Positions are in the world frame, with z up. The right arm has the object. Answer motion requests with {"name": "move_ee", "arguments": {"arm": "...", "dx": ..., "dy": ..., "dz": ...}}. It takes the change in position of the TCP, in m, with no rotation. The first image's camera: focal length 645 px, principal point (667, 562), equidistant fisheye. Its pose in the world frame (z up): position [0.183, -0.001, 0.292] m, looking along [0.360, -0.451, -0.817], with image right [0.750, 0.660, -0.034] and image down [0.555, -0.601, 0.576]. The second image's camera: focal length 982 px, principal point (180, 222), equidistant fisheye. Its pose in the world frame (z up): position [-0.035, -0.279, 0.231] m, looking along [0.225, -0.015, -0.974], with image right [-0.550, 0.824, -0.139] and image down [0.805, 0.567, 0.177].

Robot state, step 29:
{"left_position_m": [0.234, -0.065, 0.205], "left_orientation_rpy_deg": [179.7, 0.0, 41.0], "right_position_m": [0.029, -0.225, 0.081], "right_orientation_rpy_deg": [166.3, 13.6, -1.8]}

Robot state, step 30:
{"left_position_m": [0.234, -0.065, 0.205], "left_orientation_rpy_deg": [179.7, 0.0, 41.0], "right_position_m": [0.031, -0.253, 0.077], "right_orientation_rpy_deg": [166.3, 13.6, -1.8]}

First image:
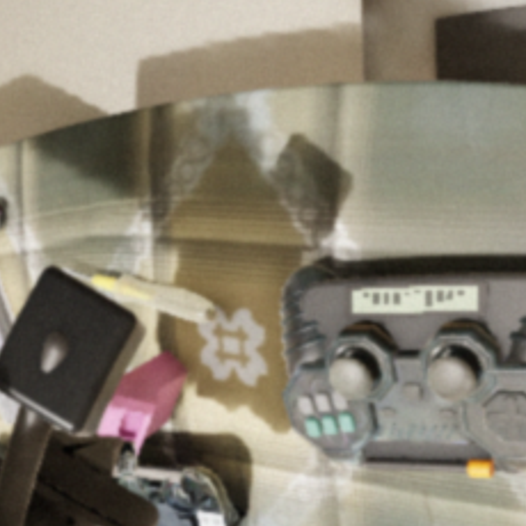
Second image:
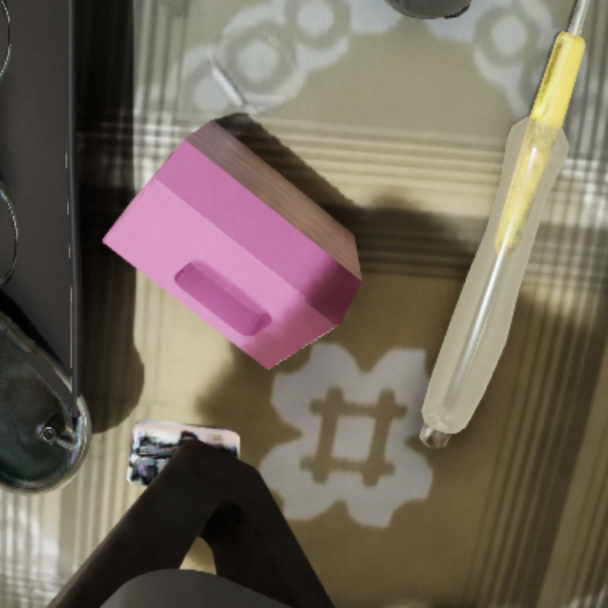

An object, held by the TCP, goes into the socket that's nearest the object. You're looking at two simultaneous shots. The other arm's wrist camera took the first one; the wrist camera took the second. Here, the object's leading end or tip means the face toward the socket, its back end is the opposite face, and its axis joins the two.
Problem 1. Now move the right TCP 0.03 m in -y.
{"name": "move_ee", "arguments": {"arm": "right", "dx": 0.000, "dy": -0.030, "dz": 0.000}}
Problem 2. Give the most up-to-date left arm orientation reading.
[179.7, 0.0, 41.0]
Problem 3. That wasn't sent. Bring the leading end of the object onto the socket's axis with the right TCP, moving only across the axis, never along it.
{"name": "move_ee", "arguments": {"arm": "right", "dx": 0.002, "dy": -0.007, "dz": -0.001}}
